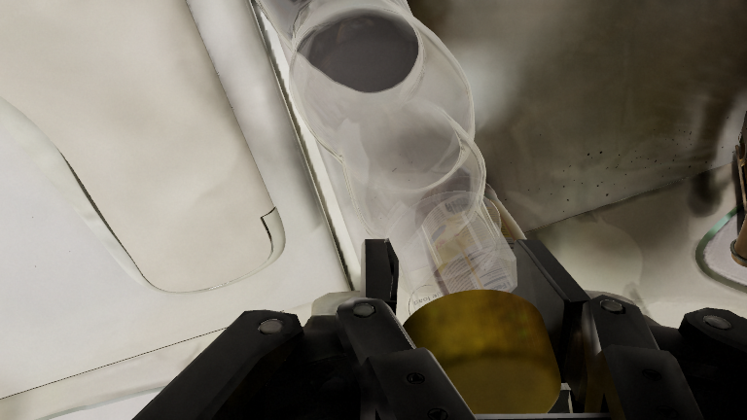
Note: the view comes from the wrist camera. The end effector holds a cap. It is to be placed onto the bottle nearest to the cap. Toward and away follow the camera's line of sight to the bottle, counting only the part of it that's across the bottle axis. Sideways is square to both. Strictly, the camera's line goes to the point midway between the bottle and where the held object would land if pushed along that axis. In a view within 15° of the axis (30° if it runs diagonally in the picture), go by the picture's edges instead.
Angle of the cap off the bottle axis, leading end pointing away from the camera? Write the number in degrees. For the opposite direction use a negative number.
6.4
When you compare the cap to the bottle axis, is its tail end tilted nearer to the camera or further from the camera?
Nearer
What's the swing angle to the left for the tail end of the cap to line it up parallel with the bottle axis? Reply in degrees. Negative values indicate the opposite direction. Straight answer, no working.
-9.3
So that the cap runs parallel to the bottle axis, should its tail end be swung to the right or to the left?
Right
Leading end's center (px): [470, 338]
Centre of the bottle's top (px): [466, 289]
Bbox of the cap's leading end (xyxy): [396, 287, 544, 381]
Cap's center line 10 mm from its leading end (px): [477, 374]
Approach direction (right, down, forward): [-0.24, -0.66, 0.72]
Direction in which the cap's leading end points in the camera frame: [-0.05, -0.64, 0.77]
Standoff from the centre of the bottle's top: 1.4 cm
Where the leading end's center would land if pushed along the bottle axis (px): [450, 293]
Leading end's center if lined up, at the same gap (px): [486, 333]
